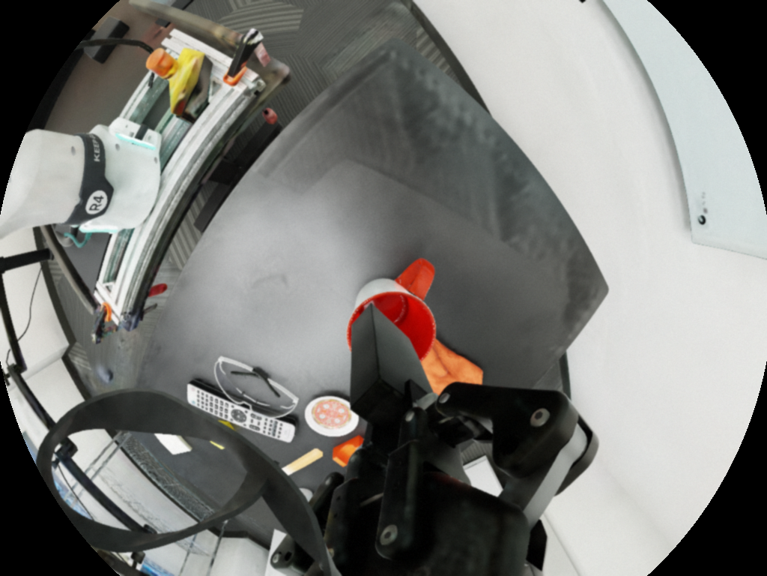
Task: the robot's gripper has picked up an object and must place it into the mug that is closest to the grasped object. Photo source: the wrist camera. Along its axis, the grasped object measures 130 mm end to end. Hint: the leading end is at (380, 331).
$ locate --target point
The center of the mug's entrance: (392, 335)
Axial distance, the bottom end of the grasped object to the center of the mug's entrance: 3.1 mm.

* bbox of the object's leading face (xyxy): [349, 302, 410, 357]
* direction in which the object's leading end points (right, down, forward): [-0.09, -0.22, 0.97]
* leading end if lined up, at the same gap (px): (392, 336)
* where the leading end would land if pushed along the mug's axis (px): (380, 329)

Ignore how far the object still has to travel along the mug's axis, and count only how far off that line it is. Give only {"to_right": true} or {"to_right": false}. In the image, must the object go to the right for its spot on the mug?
{"to_right": true}

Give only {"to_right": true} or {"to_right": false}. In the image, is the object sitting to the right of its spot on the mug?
{"to_right": false}

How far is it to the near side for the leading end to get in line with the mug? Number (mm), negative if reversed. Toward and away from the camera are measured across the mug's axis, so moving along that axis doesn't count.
-9.1

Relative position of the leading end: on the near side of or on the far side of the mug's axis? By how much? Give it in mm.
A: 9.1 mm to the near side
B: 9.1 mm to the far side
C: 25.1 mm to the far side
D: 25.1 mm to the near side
A

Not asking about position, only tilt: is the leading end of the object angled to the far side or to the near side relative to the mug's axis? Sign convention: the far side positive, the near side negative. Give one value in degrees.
0
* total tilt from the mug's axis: 0°
